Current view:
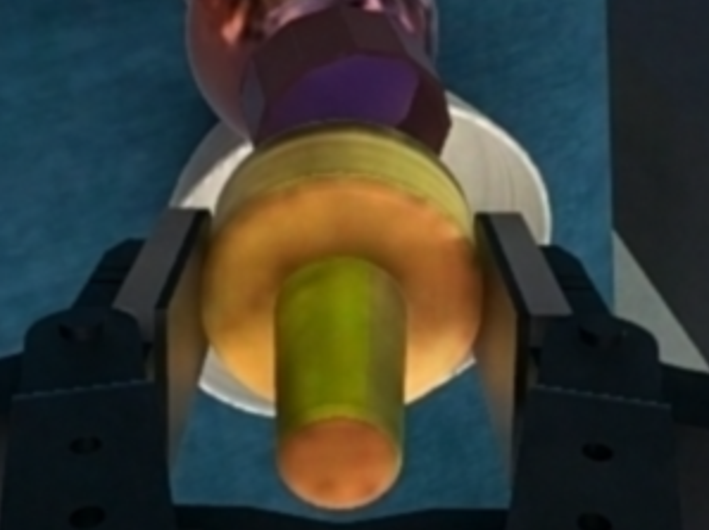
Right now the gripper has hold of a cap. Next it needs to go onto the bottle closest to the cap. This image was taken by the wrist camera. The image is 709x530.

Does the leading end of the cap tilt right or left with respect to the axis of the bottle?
Right
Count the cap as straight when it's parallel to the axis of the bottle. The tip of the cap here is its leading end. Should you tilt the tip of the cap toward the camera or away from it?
toward
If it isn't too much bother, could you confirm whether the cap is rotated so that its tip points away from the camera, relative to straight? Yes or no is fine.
Yes
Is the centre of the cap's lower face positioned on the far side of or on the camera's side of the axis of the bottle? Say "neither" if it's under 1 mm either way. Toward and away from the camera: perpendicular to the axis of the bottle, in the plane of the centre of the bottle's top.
Far side
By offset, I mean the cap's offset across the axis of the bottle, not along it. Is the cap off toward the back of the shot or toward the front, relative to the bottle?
Toward the back
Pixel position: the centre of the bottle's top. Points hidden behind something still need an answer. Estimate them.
[354, 135]
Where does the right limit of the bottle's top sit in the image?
[448, 99]
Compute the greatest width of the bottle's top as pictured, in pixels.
202
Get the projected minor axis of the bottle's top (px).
160
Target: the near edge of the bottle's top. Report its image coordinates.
[325, 55]
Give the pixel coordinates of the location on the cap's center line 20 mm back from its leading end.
[340, 310]
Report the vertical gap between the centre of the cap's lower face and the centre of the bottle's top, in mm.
17.5
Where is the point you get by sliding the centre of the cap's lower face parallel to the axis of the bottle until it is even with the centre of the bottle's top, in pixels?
[319, 164]
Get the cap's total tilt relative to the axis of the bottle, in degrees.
15
